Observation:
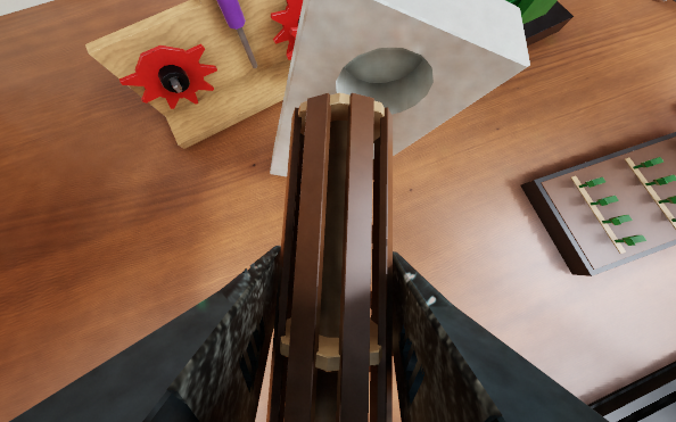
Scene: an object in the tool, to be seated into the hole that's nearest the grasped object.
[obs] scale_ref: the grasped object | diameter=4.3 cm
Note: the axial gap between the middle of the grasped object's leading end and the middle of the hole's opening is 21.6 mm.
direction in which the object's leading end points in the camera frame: [0.05, -0.98, 0.17]
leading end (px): [341, 122]
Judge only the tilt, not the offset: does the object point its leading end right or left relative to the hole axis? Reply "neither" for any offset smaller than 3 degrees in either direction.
neither
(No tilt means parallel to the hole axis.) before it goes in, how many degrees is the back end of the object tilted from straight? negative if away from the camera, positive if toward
-5.1°
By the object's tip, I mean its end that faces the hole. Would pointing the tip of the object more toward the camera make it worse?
Yes
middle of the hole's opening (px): [382, 88]
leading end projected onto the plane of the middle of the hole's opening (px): [344, 81]
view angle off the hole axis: 50.1 degrees
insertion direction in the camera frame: [0.08, -0.96, 0.26]
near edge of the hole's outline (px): [388, 46]
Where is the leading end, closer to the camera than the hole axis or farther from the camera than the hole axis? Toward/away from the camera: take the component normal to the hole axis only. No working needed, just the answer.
closer
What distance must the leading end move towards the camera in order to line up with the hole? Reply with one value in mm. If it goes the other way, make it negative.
-5.0
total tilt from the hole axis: 5.2 degrees
